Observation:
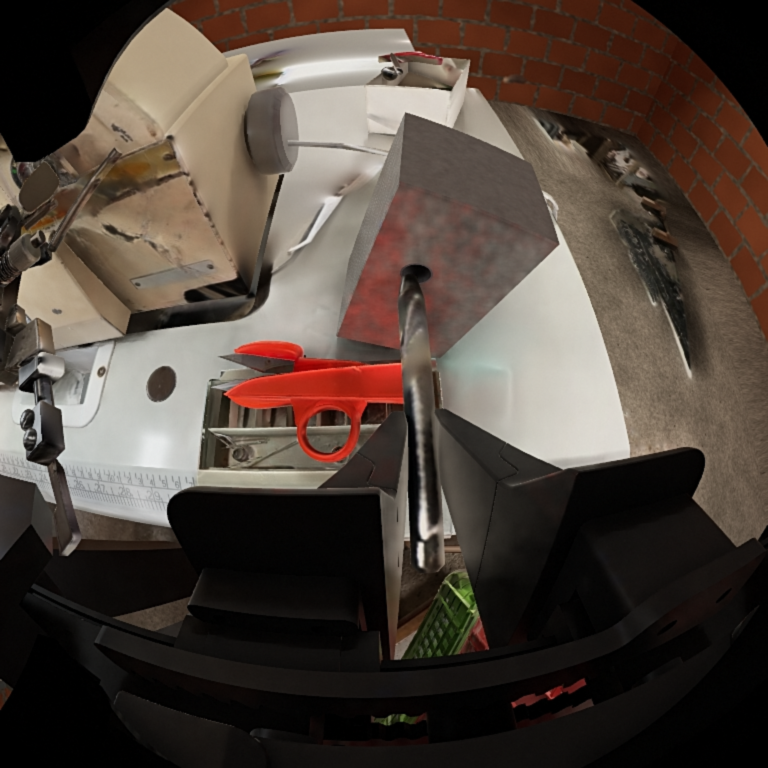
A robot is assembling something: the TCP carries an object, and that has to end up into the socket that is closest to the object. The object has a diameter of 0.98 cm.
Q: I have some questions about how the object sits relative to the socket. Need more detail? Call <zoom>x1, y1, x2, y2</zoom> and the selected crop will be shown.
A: <zoom>330, 240, 450, 360</zoom>
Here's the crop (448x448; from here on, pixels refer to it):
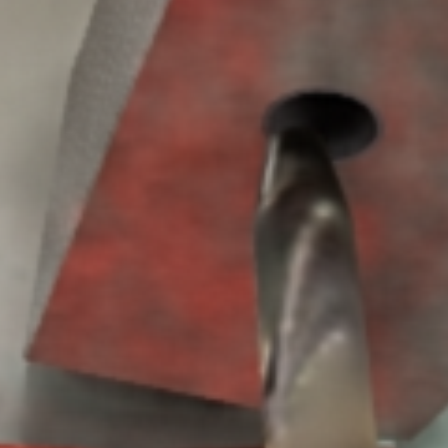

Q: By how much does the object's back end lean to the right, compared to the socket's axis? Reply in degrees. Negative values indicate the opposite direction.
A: 6

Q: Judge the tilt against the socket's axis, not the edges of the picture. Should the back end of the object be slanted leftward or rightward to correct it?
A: It should be slanted leftward.

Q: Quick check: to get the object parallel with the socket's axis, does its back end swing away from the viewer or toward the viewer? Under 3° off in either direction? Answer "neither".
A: neither

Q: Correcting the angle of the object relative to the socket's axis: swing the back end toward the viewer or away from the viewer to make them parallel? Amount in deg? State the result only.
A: Toward, 1°
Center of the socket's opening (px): (323, 127)
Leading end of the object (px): (295, 145)
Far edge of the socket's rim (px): (321, 160)
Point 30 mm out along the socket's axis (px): (313, 383)
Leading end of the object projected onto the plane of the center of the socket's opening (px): (296, 128)
